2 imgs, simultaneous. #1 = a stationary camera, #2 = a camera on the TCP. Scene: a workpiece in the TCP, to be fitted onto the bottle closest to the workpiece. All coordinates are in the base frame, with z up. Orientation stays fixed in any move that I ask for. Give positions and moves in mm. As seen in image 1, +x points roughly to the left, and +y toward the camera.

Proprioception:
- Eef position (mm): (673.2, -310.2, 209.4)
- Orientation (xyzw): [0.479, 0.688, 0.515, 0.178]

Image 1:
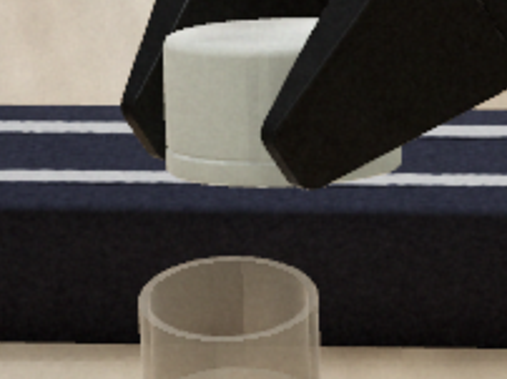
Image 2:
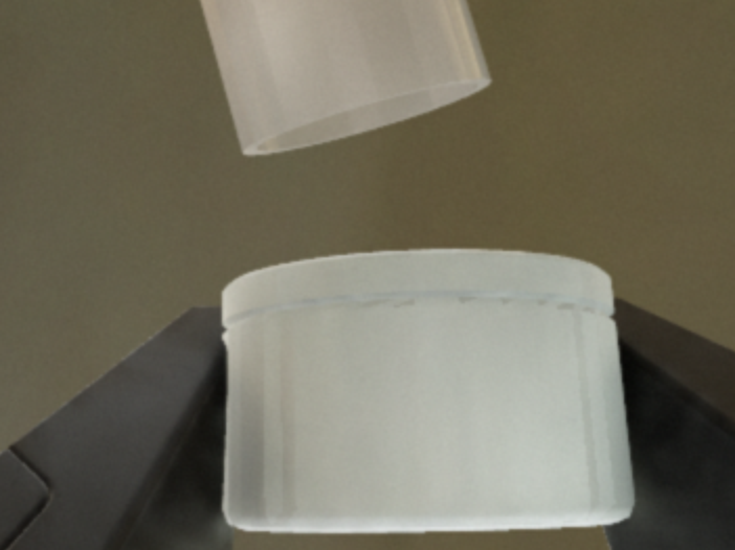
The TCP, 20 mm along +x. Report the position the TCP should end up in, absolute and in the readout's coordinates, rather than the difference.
(693.2, -310.2, 209.4)
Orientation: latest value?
[0.479, 0.688, 0.515, 0.178]
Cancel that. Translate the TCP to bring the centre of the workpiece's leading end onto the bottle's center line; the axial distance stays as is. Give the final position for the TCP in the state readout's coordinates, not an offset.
(682.2, -303.7, 209.4)
